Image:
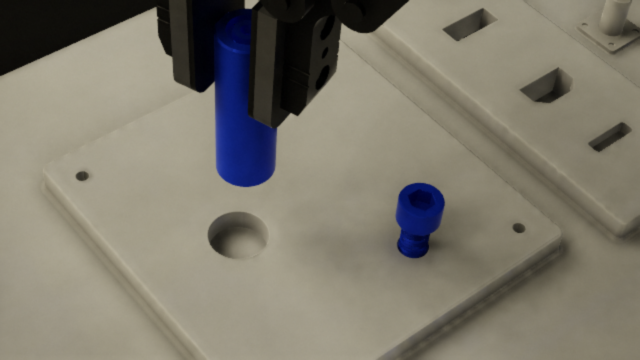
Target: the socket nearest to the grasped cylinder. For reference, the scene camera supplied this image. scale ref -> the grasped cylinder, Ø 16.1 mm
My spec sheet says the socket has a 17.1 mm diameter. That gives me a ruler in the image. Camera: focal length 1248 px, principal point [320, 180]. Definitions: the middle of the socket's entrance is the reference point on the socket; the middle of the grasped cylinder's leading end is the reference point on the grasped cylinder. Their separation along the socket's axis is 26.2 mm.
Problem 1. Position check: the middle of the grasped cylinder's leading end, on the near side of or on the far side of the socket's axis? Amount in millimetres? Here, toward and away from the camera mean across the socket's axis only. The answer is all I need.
3 mm to the far side
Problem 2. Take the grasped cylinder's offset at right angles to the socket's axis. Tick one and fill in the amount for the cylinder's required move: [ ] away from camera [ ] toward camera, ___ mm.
Toward camera, 3 mm
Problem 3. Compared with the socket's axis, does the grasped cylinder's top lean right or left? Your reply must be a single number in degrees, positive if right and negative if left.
-1
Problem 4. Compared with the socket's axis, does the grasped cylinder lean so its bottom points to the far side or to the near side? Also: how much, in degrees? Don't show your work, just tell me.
1° to the far side
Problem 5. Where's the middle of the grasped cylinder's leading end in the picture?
[245, 165]
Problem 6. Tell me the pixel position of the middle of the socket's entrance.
[238, 234]
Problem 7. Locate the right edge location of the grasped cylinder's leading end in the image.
[275, 166]
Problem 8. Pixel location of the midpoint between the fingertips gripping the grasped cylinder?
[246, 64]
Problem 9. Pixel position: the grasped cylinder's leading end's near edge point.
[245, 188]
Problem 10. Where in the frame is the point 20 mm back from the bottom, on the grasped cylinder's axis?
[246, 114]
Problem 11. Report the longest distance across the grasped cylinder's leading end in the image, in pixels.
60
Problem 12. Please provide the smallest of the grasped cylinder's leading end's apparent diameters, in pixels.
45
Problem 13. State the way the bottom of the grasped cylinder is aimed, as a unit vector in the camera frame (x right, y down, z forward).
[-0.05, 0.65, 0.76]
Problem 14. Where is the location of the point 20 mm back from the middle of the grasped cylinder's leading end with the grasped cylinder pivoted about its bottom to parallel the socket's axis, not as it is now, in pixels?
[247, 112]
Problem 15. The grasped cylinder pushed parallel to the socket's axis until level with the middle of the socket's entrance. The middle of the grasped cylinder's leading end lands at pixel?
[243, 227]
